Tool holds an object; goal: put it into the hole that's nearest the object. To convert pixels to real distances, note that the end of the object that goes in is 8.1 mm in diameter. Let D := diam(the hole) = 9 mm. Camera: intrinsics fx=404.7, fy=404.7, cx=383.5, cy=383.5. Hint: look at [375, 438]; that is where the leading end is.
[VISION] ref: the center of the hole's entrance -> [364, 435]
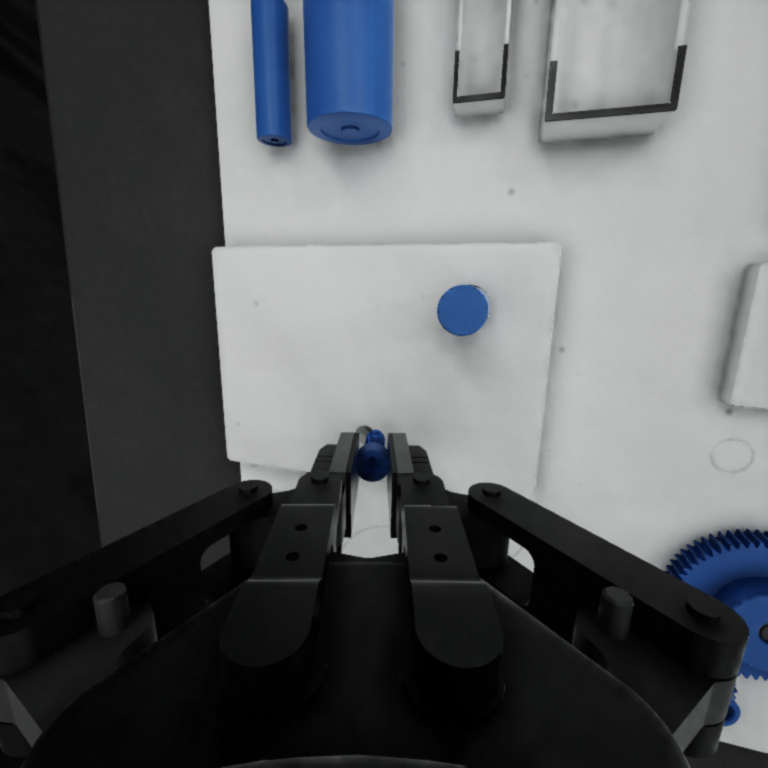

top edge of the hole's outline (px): [364, 425]
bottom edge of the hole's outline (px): [364, 444]
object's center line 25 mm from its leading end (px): [372, 462]
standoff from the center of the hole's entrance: 8.9 mm
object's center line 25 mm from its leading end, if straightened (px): [356, 461]
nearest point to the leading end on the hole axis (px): [358, 441]
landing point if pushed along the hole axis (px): [381, 431]
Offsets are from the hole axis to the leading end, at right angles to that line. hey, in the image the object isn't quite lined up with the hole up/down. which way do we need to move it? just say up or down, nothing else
down
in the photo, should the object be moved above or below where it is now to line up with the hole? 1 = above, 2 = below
2
